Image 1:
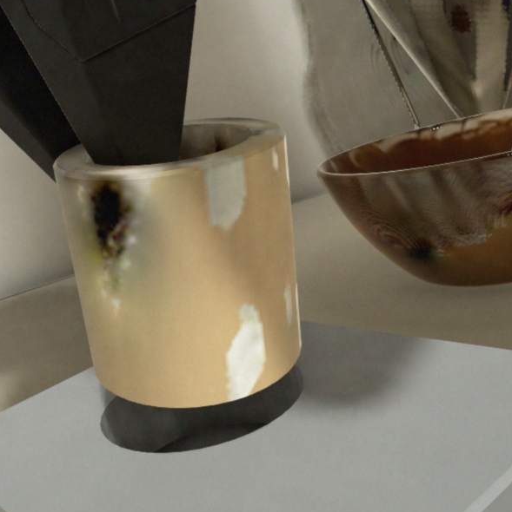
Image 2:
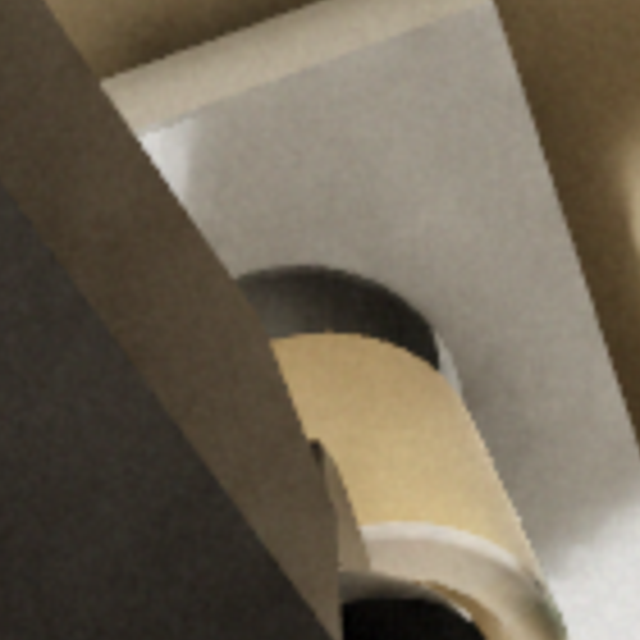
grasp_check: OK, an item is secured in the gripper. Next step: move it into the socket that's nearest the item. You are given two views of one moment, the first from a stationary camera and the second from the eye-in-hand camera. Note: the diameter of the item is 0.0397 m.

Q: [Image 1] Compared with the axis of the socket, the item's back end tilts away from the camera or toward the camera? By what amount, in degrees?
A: Toward, 9°
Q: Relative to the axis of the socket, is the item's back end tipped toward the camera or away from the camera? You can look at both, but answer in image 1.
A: Toward
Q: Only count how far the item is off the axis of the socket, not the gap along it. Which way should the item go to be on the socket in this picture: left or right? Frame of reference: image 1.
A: left
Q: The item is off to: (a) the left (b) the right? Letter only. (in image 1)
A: b
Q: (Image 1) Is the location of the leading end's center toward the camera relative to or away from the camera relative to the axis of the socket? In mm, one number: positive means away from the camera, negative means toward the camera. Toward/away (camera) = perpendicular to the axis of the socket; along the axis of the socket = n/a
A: -2.4
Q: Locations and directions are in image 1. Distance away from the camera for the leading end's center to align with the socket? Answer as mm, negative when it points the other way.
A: 2.4
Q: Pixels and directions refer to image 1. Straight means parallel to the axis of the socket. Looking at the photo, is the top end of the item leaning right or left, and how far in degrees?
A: Right, 6°
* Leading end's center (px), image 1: (195, 347)
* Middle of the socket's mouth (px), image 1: (200, 396)
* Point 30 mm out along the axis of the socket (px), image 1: (162, 254)
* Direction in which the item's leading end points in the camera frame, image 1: [0.15, 0.92, 0.35]
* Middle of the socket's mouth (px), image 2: (296, 428)
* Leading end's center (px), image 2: (313, 483)
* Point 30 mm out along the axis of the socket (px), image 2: (324, 525)
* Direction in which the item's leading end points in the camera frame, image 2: [-0.17, -0.42, 0.89]
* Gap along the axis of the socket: 11.1 mm
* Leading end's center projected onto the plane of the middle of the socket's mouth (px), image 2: (303, 449)
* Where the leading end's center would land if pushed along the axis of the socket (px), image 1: (209, 399)
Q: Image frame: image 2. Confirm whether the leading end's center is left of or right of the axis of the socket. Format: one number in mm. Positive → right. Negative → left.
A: 0.2
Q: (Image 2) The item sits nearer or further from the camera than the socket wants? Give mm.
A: Further, 2.9 mm.
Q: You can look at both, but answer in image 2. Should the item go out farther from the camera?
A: No
